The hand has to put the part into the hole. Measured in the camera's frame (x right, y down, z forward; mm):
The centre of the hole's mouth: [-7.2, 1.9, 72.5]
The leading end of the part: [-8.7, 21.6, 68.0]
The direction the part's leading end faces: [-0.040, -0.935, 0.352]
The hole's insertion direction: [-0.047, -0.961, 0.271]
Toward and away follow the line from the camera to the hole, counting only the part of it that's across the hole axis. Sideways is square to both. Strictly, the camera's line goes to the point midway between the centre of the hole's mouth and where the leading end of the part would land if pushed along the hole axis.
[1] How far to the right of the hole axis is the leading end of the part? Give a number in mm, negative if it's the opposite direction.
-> -2.3
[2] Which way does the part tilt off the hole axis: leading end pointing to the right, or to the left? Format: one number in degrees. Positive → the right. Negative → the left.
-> 0.9
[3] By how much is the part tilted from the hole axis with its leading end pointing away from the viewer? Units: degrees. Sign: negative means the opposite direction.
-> 4.8
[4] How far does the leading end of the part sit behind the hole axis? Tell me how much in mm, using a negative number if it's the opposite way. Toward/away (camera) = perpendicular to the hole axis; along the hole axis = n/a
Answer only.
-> 1.3
